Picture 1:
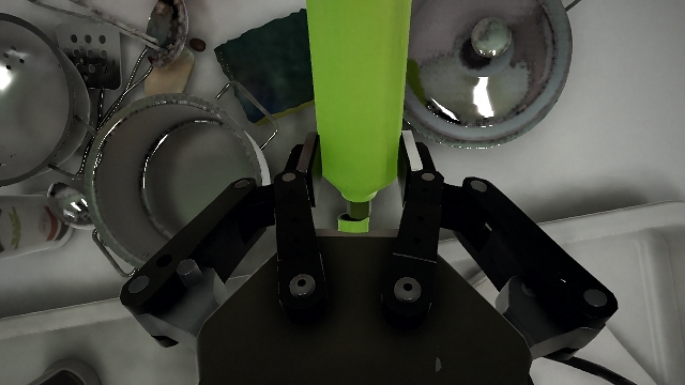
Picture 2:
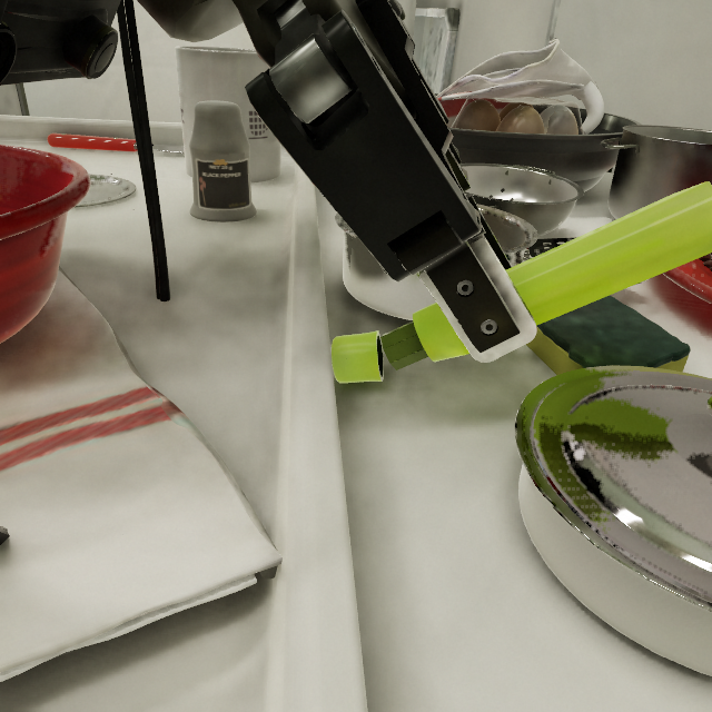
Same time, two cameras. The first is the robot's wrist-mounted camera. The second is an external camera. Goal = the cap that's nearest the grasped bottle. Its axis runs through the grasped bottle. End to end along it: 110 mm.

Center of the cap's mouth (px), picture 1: x=353, y=216
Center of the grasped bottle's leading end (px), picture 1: x=359, y=211
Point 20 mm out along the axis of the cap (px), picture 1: x=352, y=185
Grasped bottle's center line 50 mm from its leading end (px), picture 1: x=358, y=134
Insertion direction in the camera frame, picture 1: [0.02, 0.97, 0.24]
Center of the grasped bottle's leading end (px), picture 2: x=389, y=352
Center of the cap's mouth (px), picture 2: x=380, y=356
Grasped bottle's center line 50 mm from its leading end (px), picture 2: x=518, y=296
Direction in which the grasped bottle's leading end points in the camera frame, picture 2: [-0.87, 0.39, 0.31]
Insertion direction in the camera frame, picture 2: [-0.98, 0.09, 0.16]
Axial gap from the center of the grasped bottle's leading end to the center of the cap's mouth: 4.3 mm
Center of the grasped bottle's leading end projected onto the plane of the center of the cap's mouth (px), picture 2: x=378, y=353
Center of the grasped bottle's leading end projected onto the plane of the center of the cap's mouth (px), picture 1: x=359, y=218
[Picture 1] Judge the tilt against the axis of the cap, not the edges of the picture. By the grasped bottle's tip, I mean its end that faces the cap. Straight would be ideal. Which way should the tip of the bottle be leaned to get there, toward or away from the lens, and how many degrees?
Toward the lens, 21°
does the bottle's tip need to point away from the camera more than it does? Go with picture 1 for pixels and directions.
no
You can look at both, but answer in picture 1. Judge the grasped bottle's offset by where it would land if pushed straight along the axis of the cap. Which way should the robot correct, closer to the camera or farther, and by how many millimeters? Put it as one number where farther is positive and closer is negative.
+3.3 mm
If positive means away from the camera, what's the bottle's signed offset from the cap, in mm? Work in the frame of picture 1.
-3.3 mm
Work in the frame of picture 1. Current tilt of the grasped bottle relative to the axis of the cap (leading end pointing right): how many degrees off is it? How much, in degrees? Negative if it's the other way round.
0
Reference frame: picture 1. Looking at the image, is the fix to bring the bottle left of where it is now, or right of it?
The fix is to bring it left.
